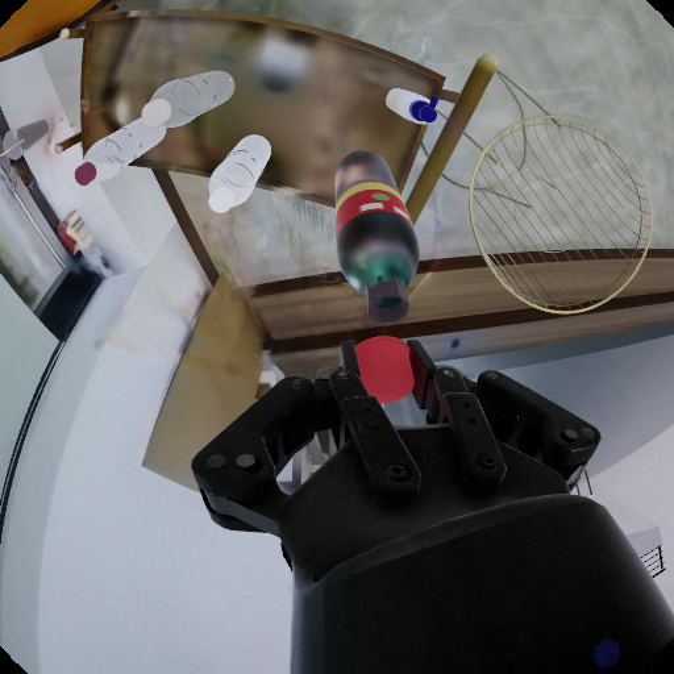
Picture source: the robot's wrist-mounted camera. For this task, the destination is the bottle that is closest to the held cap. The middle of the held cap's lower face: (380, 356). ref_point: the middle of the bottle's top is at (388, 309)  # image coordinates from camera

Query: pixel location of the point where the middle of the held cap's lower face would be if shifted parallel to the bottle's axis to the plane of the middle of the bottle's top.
(374, 311)
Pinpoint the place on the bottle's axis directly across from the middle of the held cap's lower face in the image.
(396, 355)
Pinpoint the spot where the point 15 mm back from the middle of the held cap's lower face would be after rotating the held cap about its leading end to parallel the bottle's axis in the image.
(383, 380)
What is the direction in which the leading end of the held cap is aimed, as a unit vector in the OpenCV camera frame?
[-0.03, -0.72, 0.69]
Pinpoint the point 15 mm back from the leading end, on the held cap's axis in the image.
(383, 379)
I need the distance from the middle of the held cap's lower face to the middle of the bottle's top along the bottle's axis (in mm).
33.7
